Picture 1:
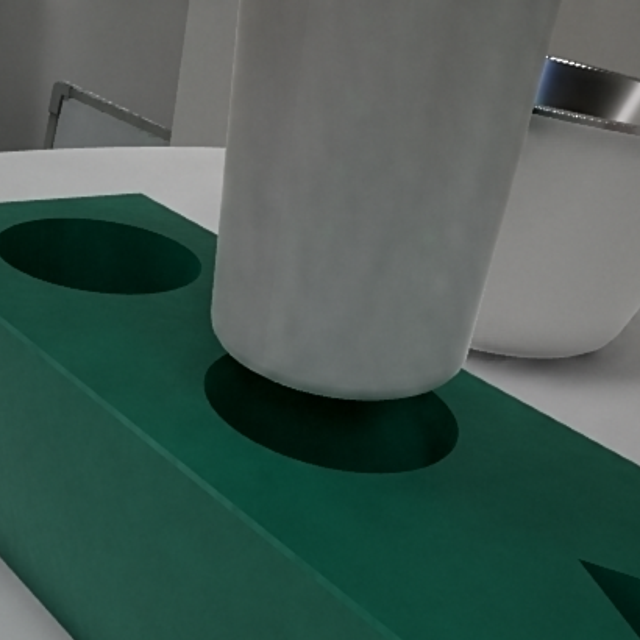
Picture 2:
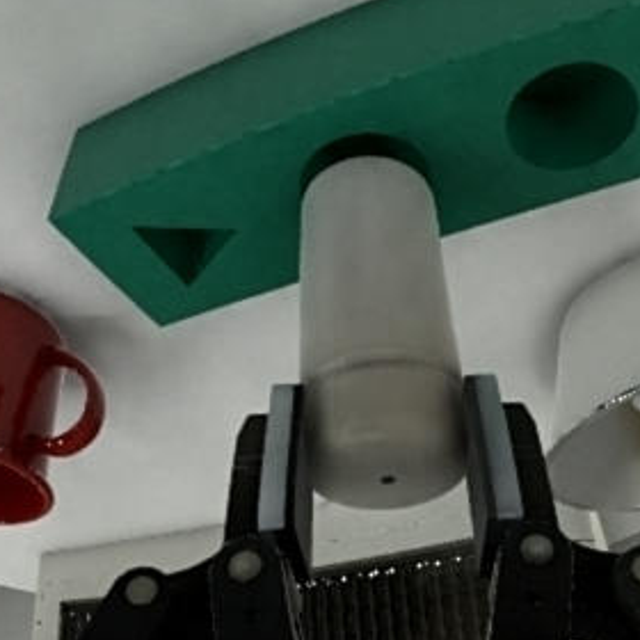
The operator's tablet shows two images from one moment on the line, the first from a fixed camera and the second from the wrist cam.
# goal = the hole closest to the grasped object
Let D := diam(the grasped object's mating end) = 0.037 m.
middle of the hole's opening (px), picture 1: (331, 401)
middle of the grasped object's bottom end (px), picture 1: (336, 343)
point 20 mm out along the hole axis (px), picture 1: (362, 277)
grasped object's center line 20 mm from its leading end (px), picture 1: (360, 208)
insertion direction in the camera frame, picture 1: [-0.17, 0.84, 0.51]
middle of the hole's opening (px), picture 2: (366, 184)
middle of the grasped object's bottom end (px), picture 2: (367, 204)
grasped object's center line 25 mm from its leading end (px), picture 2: (371, 267)
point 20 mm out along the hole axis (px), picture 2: (370, 234)
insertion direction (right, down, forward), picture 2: [-0.07, -0.80, 0.59]
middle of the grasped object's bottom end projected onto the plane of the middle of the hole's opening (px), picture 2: (365, 180)
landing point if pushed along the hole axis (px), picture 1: (322, 401)
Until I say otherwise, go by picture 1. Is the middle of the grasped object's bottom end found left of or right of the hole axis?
left
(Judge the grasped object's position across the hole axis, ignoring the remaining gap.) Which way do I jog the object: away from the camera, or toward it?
away
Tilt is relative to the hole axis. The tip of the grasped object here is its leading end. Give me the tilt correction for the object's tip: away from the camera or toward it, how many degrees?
Toward the camera, 2.5°
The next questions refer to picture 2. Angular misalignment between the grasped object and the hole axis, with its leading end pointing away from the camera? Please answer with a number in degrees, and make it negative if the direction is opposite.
4.0
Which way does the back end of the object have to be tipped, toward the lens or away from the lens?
Away from the lens
